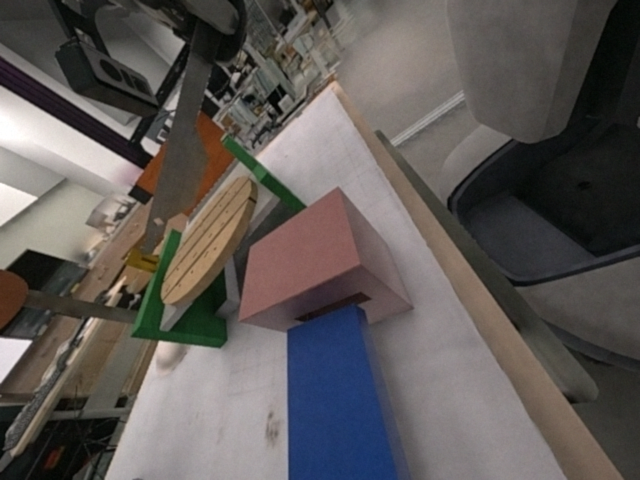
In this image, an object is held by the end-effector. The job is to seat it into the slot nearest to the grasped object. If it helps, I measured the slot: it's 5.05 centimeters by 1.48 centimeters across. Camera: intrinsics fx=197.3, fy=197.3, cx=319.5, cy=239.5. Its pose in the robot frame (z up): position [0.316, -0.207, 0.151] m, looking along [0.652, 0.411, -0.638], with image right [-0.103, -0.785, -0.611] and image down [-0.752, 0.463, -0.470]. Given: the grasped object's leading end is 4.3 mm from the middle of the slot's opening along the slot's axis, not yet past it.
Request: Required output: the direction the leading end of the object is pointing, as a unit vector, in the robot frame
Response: [1.00, 0.02, 0.00]
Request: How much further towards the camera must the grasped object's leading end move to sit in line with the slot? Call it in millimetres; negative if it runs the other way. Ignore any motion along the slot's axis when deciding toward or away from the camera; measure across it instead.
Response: +3.7
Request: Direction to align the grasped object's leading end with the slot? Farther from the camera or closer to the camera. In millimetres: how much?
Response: 3.7 mm closer
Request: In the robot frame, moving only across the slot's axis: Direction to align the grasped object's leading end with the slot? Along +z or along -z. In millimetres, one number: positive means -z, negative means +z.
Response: -0.4
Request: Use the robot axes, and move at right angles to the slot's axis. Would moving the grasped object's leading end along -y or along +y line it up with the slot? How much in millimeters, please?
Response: 6.2 mm -y
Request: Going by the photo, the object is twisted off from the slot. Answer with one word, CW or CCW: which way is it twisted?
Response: CW
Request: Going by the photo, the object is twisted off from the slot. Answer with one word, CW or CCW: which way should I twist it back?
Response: CCW
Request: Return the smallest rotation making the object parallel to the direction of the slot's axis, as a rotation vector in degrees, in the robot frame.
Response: [0, 0, -1]
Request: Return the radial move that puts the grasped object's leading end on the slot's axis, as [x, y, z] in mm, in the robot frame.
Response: [0.0, -6.2, 0.4]
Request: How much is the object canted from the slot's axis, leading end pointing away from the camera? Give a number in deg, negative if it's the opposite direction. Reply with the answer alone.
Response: +1
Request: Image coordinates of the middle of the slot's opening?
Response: (331, 309)
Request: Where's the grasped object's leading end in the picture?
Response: (324, 319)
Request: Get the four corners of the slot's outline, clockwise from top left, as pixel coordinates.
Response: (292, 319), (360, 291), (372, 299), (307, 323)
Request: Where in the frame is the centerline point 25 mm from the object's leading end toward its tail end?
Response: (330, 367)
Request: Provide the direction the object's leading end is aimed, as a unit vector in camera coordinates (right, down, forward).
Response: [-0.12, -0.74, 0.66]
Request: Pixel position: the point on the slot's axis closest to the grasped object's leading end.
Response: (332, 316)
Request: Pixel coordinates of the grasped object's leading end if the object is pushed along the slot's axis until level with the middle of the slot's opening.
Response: (323, 312)
